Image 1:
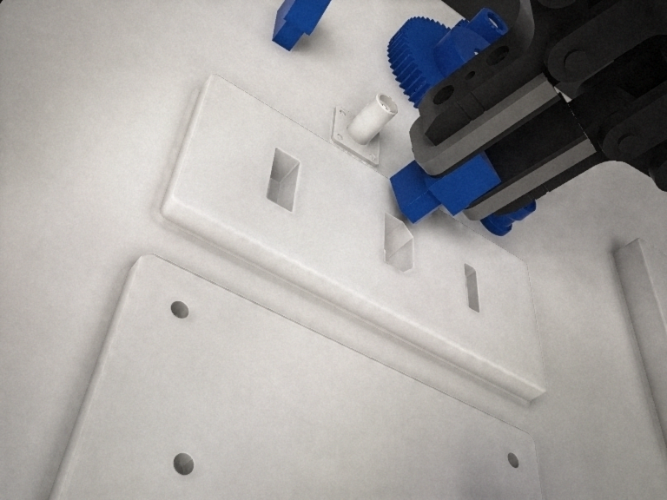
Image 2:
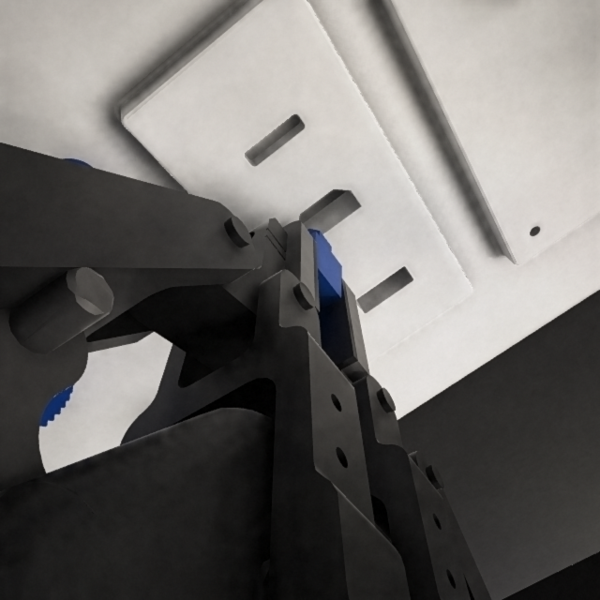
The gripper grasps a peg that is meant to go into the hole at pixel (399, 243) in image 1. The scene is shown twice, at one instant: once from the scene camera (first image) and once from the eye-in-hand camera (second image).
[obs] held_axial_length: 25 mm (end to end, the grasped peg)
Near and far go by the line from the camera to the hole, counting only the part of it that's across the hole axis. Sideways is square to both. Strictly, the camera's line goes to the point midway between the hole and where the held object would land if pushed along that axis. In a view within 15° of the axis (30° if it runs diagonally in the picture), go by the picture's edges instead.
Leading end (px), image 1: (403, 202)
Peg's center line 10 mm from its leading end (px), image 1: (432, 181)
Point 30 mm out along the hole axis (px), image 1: (477, 178)
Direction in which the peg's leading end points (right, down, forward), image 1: [-0.77, 0.56, 0.32]
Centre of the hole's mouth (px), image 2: (325, 214)
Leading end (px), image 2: (299, 250)
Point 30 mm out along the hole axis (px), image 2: (364, 273)
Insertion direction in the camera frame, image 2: [-0.27, -0.59, 0.76]
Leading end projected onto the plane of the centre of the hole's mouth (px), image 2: (295, 243)
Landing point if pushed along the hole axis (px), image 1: (394, 210)
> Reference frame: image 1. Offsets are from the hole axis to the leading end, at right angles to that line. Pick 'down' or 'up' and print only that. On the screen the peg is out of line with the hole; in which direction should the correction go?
down
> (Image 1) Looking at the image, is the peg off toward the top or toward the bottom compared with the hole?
It's off toward the top of the image.
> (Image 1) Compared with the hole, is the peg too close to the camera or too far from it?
Too far
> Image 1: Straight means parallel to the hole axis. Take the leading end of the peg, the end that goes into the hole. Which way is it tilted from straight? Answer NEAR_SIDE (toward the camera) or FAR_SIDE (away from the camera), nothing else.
NEAR_SIDE
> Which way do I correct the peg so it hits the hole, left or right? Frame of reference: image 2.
right
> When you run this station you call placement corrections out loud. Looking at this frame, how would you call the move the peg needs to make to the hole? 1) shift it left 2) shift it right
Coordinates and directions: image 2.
2
